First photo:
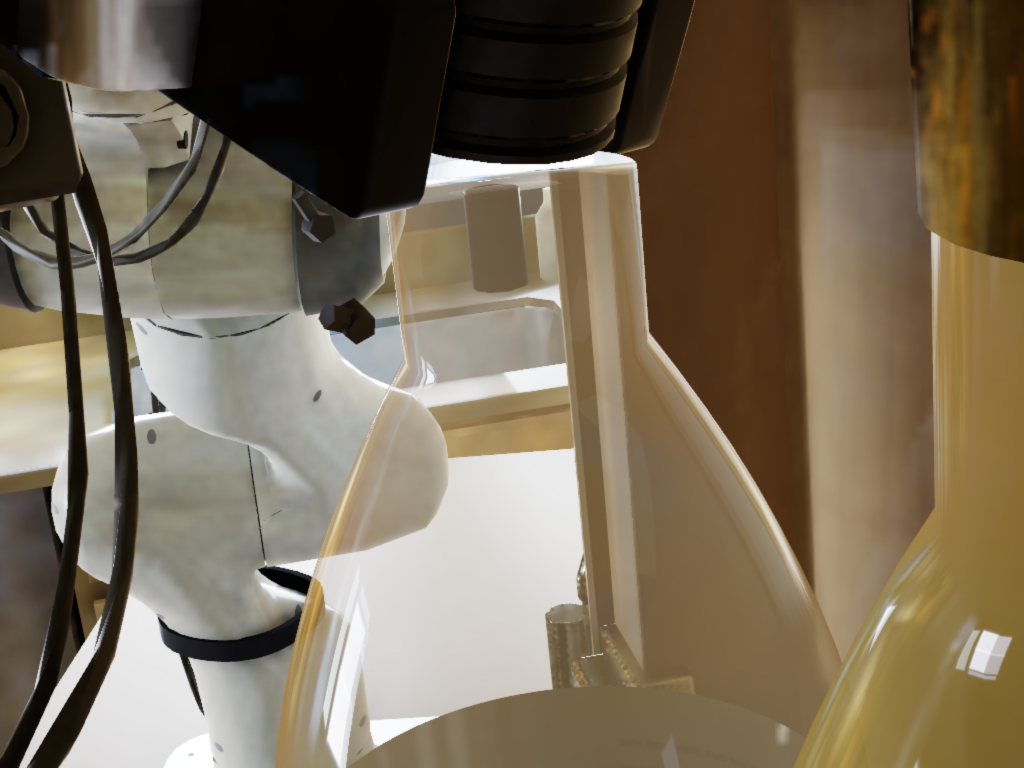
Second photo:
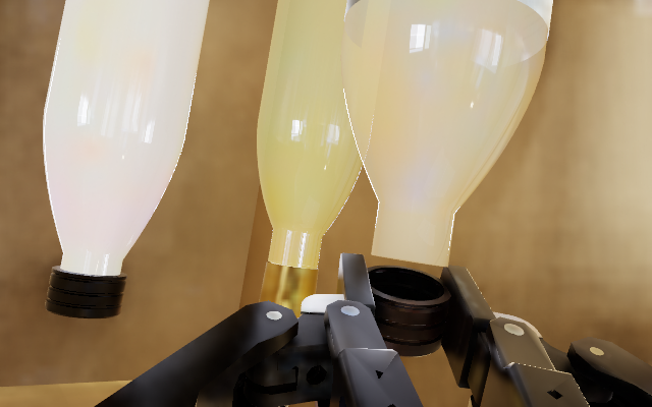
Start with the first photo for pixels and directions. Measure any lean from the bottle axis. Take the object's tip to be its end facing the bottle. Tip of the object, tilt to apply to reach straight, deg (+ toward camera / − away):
12°
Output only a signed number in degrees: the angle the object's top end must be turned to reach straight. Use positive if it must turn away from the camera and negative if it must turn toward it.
12
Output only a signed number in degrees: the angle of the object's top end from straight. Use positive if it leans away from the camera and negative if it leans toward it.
-12
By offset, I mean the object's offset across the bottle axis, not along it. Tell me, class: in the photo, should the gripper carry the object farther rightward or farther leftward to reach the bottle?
It should carry it farther rightward.
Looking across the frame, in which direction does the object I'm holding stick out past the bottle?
To the left.
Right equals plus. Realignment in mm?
3.6 mm
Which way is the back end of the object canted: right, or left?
It's canted right.
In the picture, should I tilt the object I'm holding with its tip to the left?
No
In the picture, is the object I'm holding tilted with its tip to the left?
Yes
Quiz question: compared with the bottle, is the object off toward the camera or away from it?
Away from it
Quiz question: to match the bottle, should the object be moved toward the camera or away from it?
Toward it
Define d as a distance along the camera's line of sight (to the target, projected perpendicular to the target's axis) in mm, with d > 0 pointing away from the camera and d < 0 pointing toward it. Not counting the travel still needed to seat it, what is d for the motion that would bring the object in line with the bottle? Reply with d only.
-2.0
